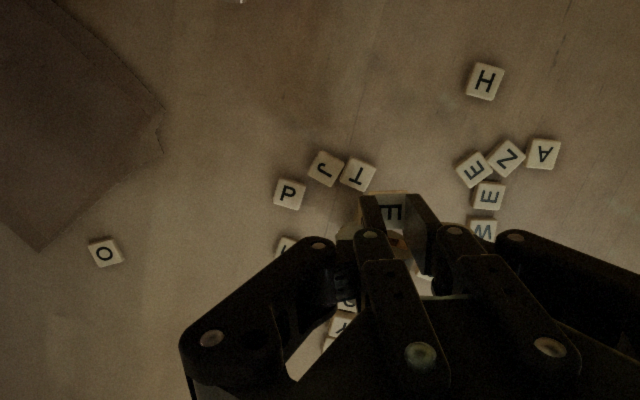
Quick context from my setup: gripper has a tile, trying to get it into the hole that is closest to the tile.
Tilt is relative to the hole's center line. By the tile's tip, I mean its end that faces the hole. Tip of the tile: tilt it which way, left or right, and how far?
15° to the left
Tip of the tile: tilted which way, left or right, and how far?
15° to the right
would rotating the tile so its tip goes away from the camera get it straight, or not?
no
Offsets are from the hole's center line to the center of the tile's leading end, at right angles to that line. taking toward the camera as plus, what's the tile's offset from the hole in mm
+10.2 mm
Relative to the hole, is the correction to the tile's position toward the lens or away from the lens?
Away from the lens
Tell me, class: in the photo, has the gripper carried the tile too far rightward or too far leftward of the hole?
It has carried it too far rightward.
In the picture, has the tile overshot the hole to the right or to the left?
It has overshot to the right.
